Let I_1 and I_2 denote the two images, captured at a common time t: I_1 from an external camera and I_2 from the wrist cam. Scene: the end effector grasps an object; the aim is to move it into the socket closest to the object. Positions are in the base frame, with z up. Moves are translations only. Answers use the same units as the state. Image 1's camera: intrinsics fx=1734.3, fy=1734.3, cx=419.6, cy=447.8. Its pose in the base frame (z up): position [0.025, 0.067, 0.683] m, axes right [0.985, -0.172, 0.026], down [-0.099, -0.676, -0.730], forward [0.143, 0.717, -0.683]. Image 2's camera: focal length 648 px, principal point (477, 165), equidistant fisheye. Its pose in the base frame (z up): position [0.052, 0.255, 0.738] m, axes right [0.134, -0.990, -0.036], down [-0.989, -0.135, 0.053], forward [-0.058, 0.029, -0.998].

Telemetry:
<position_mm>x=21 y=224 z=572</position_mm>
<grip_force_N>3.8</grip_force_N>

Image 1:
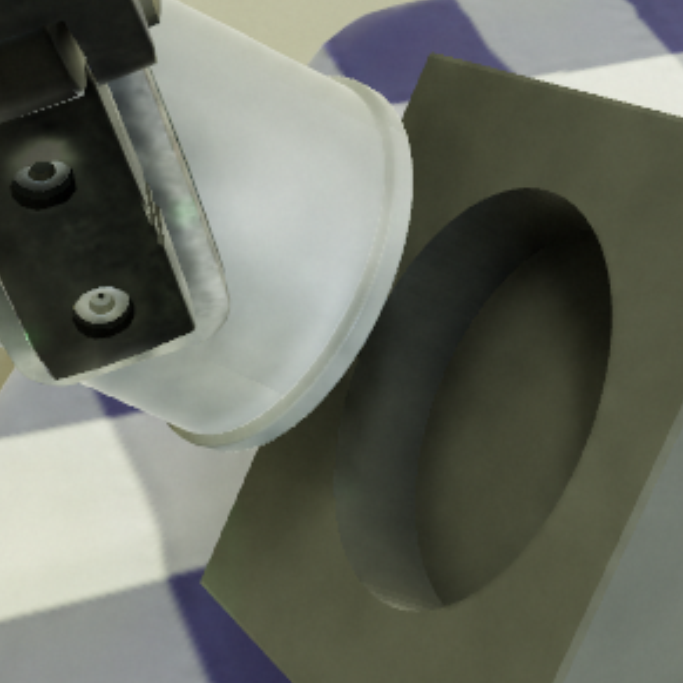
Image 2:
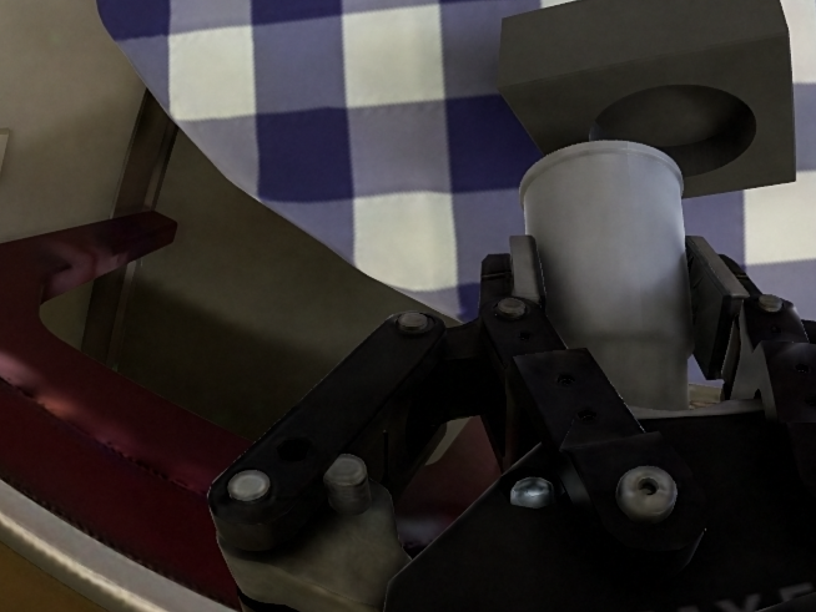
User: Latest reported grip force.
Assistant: 3.8 N
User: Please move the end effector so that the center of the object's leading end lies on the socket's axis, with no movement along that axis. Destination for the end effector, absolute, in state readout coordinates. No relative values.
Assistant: x=25 y=204 z=576
